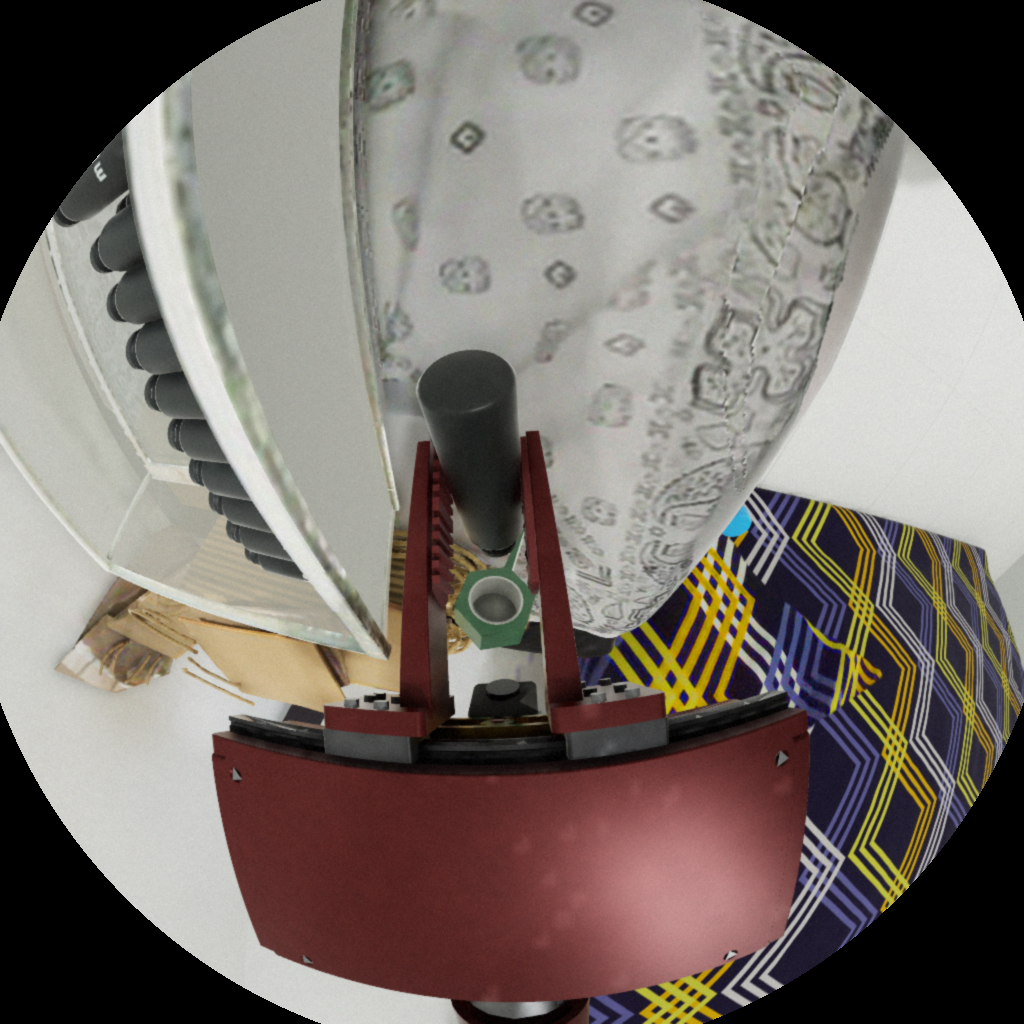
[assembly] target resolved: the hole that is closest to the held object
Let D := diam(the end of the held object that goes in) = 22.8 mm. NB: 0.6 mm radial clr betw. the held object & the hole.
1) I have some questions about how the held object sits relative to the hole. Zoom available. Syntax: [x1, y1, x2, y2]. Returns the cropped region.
[270, 320, 680, 730]
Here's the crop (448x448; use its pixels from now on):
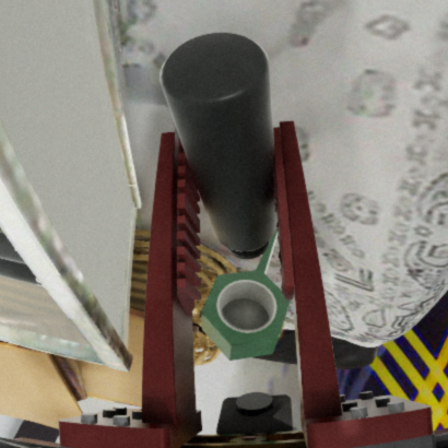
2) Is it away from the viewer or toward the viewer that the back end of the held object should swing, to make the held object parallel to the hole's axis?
away
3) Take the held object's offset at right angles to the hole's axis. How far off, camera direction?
10 mm too far from the camera.
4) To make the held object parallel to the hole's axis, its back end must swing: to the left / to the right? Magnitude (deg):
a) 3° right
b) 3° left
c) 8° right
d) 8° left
c
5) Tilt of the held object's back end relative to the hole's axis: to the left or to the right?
left
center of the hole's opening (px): x=246, y=305
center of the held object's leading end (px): x=248, y=240
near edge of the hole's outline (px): x=243, y=330
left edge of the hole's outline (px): x=219, y=301
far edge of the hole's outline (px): x=250, y=282
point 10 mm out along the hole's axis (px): x=248, y=294
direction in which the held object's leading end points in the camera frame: [0.06, 0.49, 0.87]
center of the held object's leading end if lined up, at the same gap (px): x=253, y=262
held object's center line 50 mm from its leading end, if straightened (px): x=261, y=138
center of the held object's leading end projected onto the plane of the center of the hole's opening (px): x=242, y=285
